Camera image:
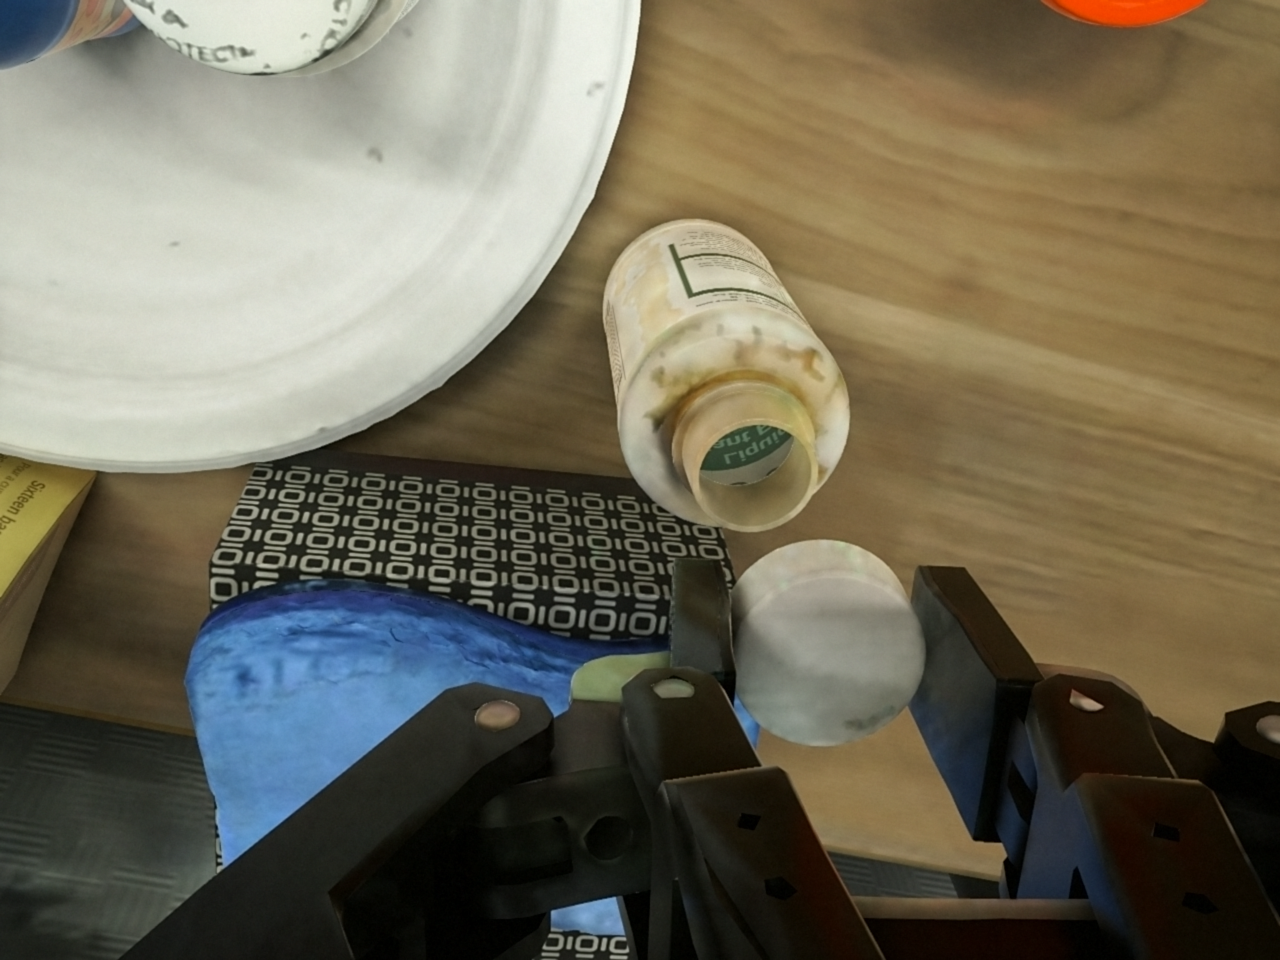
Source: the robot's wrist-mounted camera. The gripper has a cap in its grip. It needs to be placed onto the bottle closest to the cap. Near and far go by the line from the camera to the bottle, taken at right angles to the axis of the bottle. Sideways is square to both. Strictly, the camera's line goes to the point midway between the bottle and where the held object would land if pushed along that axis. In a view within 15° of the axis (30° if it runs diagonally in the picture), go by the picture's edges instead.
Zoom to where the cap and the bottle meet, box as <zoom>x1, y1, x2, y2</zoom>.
<zoom>580, 310, 1020, 750</zoom>
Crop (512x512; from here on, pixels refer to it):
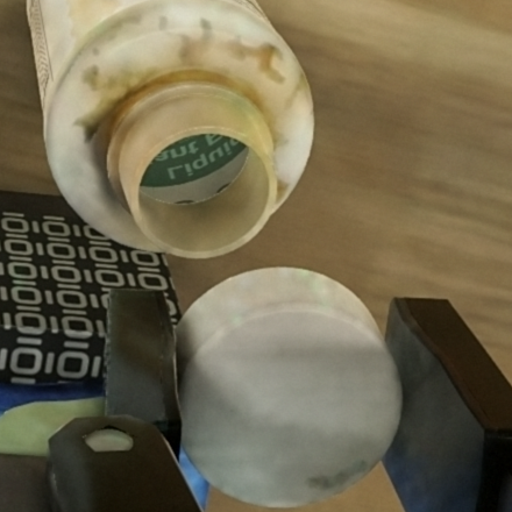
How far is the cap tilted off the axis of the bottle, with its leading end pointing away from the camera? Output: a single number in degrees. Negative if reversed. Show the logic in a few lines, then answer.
Leading end at (273, 368)
10 mm back along its center line: (287, 406)
If it were straight, that would be at (291, 416)
The difference has a component of 10.5 px closer to the camera
At about 6.83 px/mm, that's 10.5 / 6.83 = 1.5 mm
Its back end leans asin(1.5 / 10) = 9° that way, so its leading end points farther from the camera
Answer: 9
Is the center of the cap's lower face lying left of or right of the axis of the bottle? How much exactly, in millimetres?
Right, 0.5 mm
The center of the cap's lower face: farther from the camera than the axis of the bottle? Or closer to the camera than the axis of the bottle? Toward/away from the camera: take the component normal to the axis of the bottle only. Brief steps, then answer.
Leading end at (273, 368), bottle at (203, 194)
Gap along the axis ≈ 33.1 mm
Pushed straight on, it lands at (224, 240)
Its miss has a component of 50.4 px farther from the camera
Scale that way ≈ 6.03 px/mm
Offset = 50.4 / 6.03 = 8.4 mm
Answer: Farther
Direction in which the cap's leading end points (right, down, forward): [-0.02, -0.32, 0.95]
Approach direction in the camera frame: [-0.08, -0.45, 0.89]
